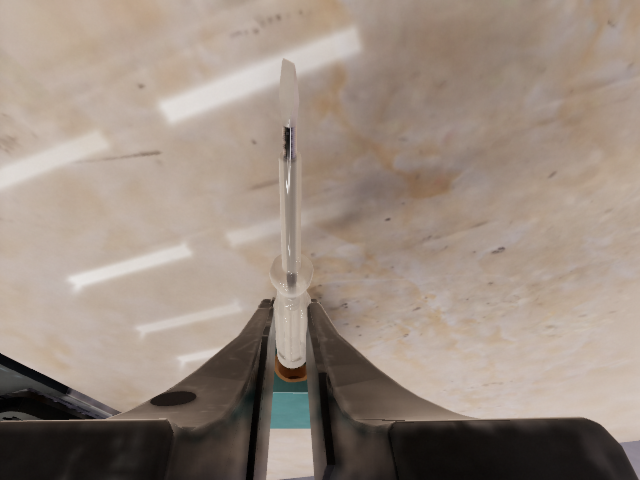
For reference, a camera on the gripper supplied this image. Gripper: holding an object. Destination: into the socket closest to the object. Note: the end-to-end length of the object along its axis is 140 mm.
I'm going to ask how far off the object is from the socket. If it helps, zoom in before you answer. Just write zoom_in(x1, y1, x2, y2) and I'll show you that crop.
zoom_in(220, 290, 340, 410)
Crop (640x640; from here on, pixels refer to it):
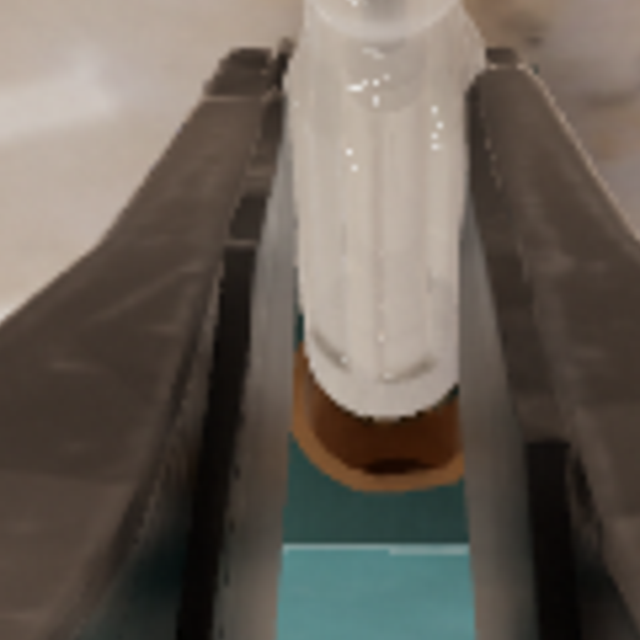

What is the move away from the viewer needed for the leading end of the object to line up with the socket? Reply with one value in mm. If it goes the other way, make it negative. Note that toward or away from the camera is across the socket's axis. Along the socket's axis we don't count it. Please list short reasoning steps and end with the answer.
Leading end at (389, 364), socket at (394, 392)
Gap along the axis ≈ 1.2 mm
Pushed straight in, it lands at (389, 370)
Its miss has a component of 22.1 px away from the viewer
Scale that way ≈ 10.56 px/mm
Offset = 22.1 / 10.56 = 2.1 mm
Answer: -2.1

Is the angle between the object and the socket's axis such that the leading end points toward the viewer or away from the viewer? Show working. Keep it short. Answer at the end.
If it were straight, the object would be seen about 27° from end-on
It's seen about 22° from end-on
Its tail end leans 27 - 22 = 5° toward the viewer, so its leading end points away from the viewer
Answer: away

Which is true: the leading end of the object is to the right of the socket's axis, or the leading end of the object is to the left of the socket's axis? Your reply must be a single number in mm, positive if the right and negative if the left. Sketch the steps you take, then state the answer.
Leading end at (389, 364), socket at (394, 392)
Gap along the axis ≈ 1.2 mm
Pushed straight in, it lands at (389, 370)
Its miss has a component of 4.3 px to the left
Scale that way ≈ 11.23 px/mm
Offset = 4.3 / 11.23 = 0.4 mm
Answer: -0.4
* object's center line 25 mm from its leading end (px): (387, 241)
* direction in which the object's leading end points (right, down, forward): [-0.05, 0.64, 0.77]
